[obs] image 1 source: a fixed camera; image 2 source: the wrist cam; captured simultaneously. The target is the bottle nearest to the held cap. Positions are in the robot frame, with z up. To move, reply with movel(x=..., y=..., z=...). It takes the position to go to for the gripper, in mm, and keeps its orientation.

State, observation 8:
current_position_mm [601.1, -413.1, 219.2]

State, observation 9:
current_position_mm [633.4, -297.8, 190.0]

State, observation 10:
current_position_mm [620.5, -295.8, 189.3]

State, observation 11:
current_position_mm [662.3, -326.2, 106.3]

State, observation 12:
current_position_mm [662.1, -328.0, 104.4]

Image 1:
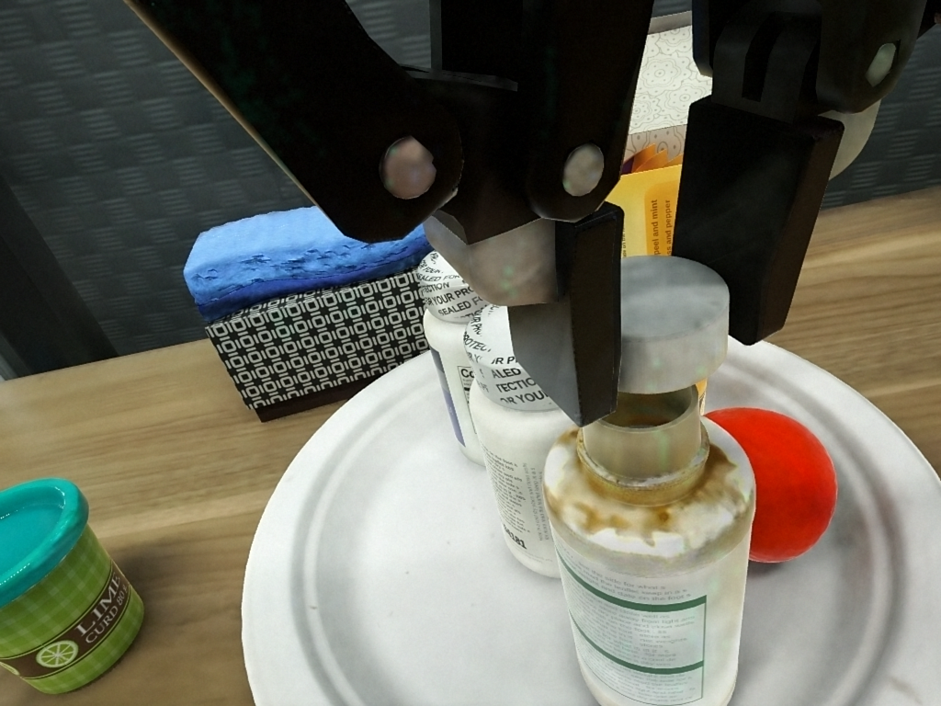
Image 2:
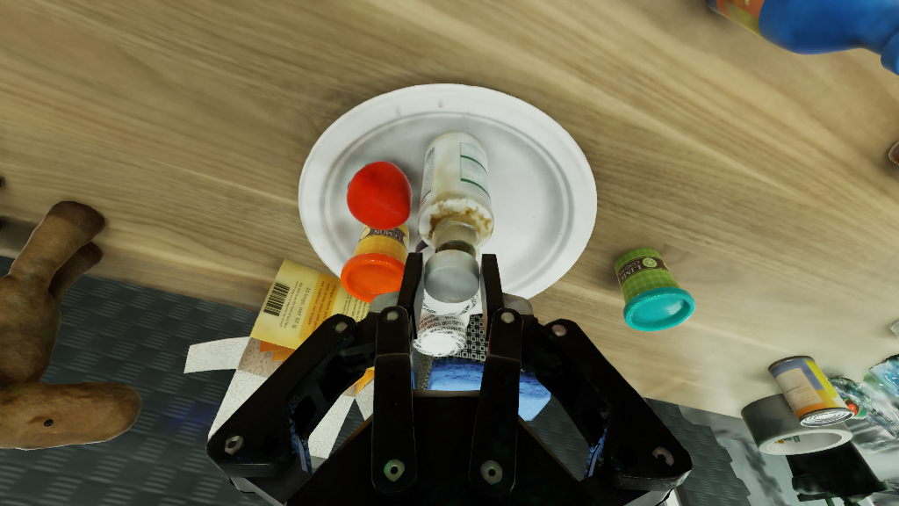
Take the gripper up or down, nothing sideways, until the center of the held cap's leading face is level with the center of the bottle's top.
movel(x=662.1, y=-328.0, z=94.1)
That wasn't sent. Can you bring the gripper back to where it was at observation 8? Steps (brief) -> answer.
Now at [662.1, -328.0, 104.4]
Move by [-61.0, -85.1, 114.8]
x: 662.1 - 61.0 = 601.1
y: -328.0 - 85.1 = -413.1
z: 104.4 + 114.8 = 219.2
Answer: movel(x=601.1, y=-413.1, z=219.2)
